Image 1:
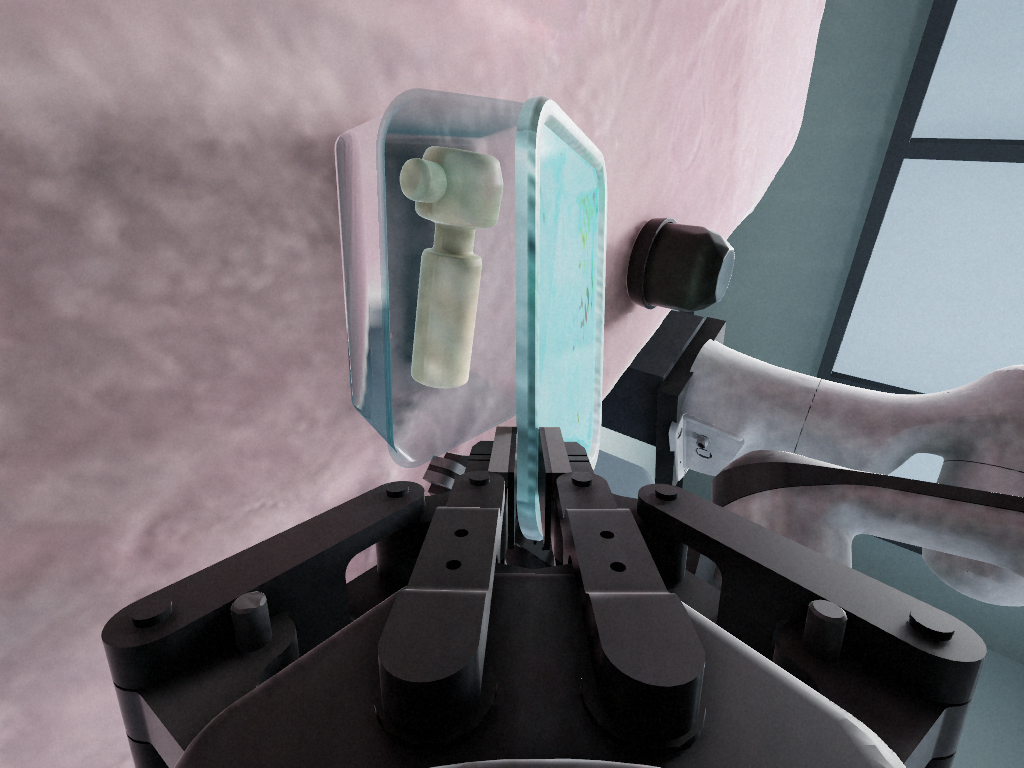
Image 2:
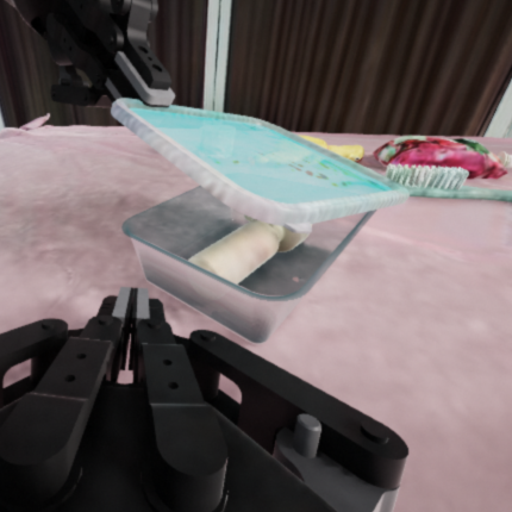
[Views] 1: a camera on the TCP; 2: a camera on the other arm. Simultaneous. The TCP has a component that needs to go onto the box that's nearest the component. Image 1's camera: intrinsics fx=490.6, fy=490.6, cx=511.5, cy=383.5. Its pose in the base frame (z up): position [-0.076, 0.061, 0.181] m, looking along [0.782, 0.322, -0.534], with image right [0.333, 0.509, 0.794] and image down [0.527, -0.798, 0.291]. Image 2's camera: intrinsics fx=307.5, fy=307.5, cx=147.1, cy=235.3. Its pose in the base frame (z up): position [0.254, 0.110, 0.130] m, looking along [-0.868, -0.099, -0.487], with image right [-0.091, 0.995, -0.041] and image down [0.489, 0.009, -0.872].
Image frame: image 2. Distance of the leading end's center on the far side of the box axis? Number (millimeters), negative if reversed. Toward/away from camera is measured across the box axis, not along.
-10.8
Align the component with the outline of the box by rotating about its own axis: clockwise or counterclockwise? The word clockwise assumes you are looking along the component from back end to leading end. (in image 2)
counterclockwise
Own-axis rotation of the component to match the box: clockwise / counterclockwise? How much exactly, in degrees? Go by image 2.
counterclockwise, 8°
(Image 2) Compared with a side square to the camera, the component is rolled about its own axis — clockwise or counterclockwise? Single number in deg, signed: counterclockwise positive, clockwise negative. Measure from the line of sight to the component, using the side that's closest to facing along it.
-29
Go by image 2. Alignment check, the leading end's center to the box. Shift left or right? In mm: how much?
left, 1.3 mm
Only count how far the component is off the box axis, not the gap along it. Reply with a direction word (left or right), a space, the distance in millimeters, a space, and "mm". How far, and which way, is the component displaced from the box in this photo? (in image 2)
right 1.3 mm
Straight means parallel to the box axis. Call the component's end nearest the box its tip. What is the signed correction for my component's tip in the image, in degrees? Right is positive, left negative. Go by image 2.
19°
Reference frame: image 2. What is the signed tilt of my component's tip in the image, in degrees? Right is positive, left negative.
-19°
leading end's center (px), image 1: [564, 324]
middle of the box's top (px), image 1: [483, 286]
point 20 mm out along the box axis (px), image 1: [520, 295]
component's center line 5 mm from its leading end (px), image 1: [576, 325]
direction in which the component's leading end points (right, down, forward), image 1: [-0.93, -0.05, 0.35]
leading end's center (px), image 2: [263, 156]
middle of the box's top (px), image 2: [252, 212]
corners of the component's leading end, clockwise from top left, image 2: [91, 104], [258, 124], [412, 200], [278, 244]
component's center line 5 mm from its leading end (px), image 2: [267, 147]
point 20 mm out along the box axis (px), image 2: [256, 182]
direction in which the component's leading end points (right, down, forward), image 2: [-0.27, 0.79, 0.55]
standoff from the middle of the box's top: 39.5 mm
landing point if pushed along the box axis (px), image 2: [254, 219]
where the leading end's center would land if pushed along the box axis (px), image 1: [491, 305]
